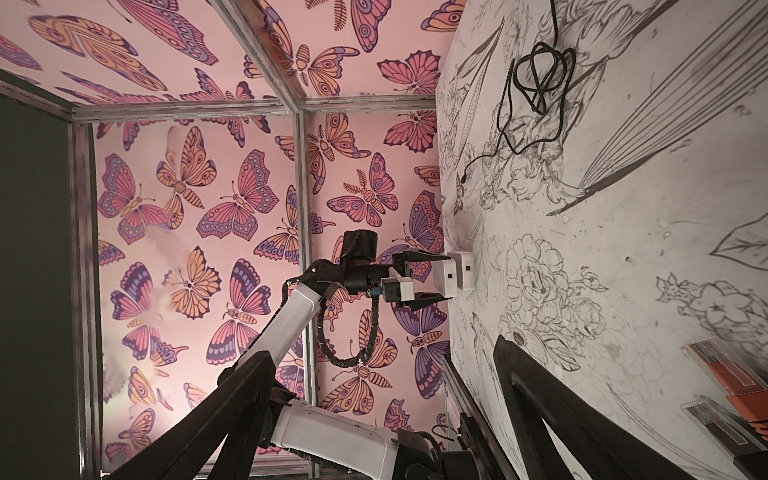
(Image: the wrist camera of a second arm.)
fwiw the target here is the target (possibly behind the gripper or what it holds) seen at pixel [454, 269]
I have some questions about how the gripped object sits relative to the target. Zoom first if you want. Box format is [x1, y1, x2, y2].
[390, 240, 490, 340]
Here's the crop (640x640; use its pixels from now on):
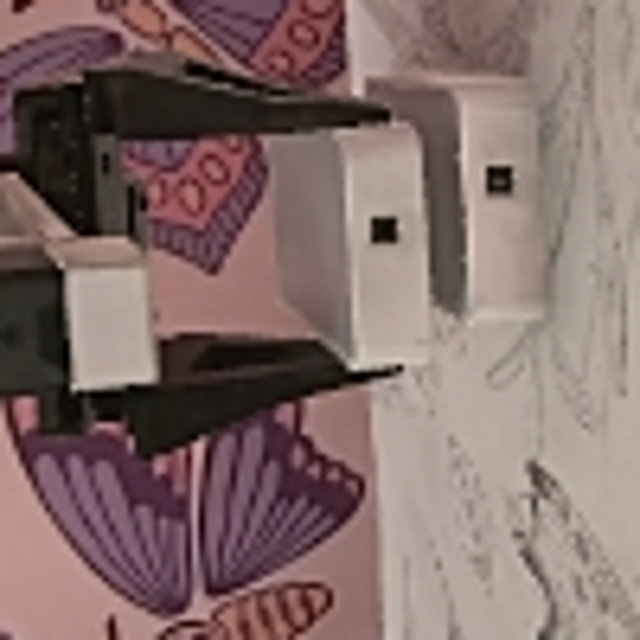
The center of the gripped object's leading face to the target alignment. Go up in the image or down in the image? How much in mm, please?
up, 9.6 mm
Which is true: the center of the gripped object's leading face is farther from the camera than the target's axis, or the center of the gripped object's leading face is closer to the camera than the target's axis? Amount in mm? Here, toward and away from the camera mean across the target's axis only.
Hard to tell from this view: probably between 1.0 mm farther and 28.0 mm farther. I'd look again from closer, or from another side.
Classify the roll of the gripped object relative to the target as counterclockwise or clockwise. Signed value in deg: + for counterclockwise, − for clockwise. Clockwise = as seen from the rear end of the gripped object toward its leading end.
-2
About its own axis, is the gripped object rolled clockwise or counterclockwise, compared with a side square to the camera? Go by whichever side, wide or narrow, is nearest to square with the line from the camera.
clockwise
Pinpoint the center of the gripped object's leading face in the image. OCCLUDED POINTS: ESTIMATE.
[378, 221]
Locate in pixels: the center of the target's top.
[410, 188]
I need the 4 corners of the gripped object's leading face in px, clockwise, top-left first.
[329, 103], [423, 126], [439, 368], [342, 299]
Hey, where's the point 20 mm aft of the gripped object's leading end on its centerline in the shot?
[313, 226]
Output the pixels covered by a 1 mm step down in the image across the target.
3.3
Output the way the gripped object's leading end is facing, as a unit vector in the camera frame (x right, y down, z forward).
[1.00, -0.07, 0.02]
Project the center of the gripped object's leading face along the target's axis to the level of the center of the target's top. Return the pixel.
[409, 220]
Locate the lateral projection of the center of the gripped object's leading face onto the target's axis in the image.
[380, 189]
